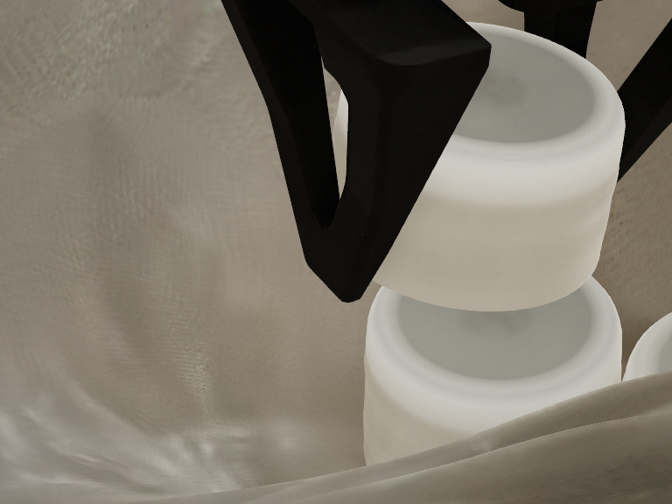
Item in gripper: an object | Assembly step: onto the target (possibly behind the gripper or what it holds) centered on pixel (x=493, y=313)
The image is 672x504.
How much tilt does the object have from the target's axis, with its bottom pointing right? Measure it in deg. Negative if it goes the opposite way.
-7
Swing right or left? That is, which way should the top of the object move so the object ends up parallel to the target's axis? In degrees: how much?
7 deg left
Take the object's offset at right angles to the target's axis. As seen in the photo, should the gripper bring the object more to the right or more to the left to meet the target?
It should bring it more to the right.
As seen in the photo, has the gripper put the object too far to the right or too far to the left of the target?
It has put it too far to the left.
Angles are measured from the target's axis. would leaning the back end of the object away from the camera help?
no
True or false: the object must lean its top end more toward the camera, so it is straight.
True
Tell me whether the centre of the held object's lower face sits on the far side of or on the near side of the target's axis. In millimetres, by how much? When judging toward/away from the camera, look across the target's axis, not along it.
14.2 mm to the near side
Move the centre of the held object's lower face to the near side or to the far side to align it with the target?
Far side
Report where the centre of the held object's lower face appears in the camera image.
(461, 227)
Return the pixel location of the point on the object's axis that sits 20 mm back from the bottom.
(477, 139)
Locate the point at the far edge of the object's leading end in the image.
(463, 154)
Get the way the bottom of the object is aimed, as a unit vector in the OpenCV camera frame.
[-0.12, 0.82, 0.56]
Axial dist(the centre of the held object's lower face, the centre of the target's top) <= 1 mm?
No
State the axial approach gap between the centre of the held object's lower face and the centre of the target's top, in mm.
33.7
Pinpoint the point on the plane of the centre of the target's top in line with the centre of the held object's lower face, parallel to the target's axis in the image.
(457, 358)
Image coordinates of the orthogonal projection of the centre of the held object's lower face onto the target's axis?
(498, 183)
